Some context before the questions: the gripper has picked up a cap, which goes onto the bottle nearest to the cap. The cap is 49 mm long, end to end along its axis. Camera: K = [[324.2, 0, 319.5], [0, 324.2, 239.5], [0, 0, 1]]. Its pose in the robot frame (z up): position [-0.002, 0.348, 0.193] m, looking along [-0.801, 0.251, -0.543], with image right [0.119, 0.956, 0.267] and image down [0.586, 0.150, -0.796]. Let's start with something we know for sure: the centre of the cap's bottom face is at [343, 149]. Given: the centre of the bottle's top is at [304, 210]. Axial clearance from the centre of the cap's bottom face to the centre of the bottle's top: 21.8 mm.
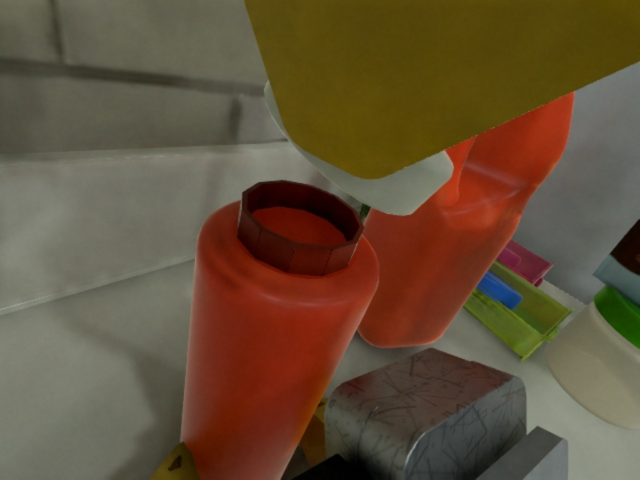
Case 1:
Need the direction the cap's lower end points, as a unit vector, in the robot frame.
[-0.11, -0.33, -0.94]

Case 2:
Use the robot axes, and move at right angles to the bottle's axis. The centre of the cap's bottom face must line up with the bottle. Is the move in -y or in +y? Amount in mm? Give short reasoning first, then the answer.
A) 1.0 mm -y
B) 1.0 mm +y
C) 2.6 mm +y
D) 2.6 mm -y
Move right ≈ -4.9 mm, along [0.25, 0.97, 0.00]
Move away from the camera ≈ 8.5 mm, along [-0.97, 0.25, 0.00]
y: -4.9 × 0.97 + 8.5 × 0.25 = -2.6 mm
Answer: D

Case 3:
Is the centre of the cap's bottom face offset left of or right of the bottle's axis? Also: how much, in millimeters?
right, 4.9 mm

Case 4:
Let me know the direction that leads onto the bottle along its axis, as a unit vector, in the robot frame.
[0.00, 0.00, -1.00]

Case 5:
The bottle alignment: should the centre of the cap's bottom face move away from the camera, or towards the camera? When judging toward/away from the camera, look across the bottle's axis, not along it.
away

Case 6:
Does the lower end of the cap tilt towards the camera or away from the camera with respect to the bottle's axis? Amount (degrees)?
away, 2°

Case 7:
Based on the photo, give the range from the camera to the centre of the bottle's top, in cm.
8.9 cm

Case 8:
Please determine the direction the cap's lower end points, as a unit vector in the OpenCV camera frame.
[-0.58, 0.63, 0.51]

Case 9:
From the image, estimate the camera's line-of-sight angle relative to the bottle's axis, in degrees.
61°

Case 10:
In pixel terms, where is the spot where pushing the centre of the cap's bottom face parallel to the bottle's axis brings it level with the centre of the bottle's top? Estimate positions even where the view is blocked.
[317, 230]

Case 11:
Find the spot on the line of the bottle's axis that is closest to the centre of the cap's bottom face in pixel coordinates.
[326, 132]
